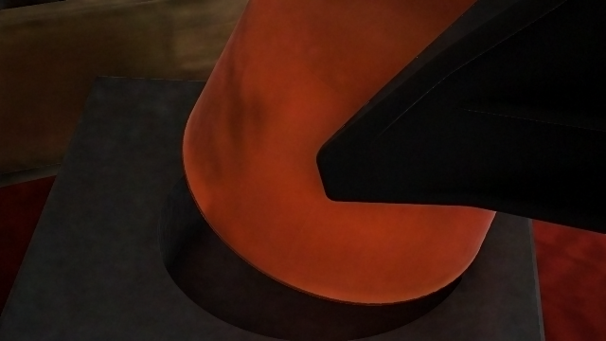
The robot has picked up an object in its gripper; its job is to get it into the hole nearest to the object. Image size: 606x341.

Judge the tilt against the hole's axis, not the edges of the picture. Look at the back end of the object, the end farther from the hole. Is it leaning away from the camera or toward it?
Toward it
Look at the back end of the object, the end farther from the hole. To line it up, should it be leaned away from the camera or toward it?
Away
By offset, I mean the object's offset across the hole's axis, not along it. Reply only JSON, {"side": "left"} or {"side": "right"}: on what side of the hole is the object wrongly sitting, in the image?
{"side": "right"}
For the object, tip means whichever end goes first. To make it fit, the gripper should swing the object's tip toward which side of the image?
Right
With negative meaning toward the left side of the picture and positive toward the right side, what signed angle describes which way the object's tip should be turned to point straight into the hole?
+15.5°
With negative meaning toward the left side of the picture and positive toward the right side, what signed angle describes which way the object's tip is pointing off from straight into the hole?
-15.5°
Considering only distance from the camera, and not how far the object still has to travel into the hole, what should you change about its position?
Move it closer to the camera
